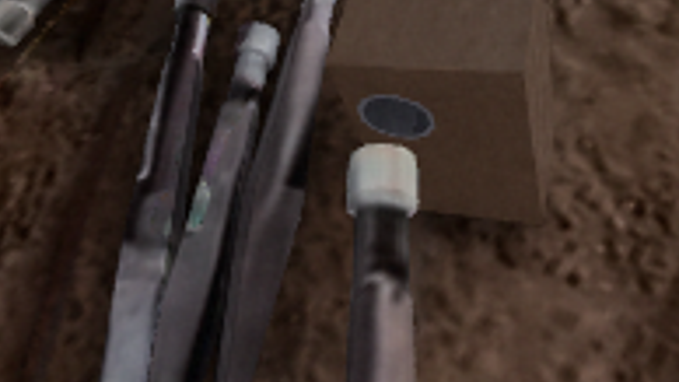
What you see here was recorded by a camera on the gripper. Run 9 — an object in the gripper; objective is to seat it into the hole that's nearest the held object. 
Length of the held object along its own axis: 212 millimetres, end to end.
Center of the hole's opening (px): [395, 117]
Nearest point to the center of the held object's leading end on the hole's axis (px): [379, 177]
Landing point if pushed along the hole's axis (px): [399, 97]
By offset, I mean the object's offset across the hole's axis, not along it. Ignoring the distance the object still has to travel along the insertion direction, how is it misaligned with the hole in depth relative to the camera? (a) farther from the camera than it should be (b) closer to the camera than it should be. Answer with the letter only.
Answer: b
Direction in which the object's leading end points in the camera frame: [0.04, -0.76, 0.65]
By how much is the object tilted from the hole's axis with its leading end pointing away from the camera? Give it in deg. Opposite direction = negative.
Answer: 7
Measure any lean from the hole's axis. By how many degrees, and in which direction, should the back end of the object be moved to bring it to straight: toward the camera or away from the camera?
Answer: 7°, away from the camera
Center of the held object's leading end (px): [382, 158]
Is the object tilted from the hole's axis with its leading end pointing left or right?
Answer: Left
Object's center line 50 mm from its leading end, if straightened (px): [337, 326]
